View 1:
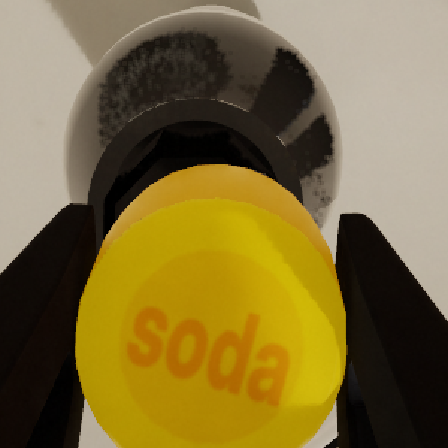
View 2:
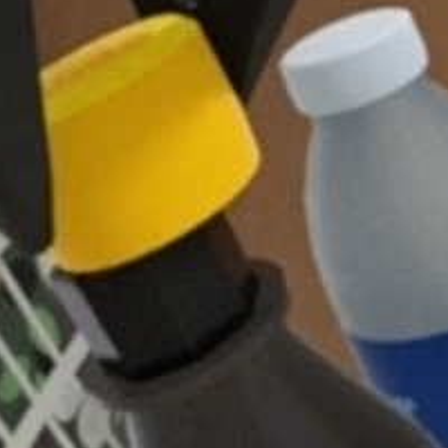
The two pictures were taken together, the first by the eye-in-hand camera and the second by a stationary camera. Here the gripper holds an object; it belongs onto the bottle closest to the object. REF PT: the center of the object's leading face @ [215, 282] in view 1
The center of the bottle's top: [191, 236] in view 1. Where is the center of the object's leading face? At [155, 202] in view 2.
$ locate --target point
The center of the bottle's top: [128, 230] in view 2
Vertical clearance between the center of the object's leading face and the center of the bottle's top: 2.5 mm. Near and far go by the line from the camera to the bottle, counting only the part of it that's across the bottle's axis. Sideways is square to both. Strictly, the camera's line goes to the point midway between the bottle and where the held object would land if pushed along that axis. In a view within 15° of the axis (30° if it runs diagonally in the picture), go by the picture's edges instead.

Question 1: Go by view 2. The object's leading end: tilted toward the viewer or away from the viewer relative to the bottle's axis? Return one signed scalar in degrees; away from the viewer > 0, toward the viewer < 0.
+1

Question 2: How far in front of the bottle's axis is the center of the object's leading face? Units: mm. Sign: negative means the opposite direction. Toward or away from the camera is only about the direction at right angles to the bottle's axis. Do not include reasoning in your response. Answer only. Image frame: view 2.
+3

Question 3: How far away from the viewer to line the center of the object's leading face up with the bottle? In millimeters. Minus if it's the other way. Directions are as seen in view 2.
+3
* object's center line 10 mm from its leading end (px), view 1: [213, 312]
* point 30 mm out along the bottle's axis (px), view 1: [179, 321]
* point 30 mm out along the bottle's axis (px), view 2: [14, 19]
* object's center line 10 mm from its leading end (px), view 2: [117, 133]
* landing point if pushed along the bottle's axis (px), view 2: [164, 219]
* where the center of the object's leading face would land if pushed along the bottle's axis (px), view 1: [215, 276]
